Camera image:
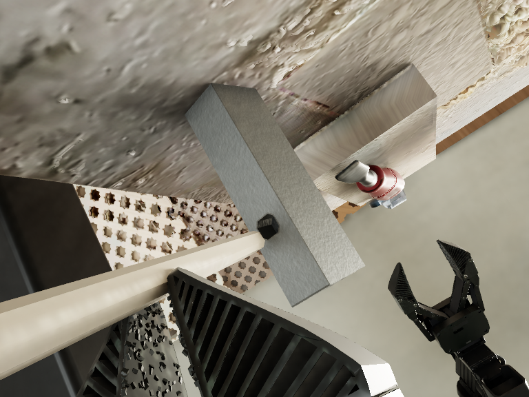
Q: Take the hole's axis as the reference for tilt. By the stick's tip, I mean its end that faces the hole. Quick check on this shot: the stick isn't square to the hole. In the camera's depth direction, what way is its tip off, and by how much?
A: Away from the camera, 26°

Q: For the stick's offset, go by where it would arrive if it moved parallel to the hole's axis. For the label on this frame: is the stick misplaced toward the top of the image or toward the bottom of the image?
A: Bottom
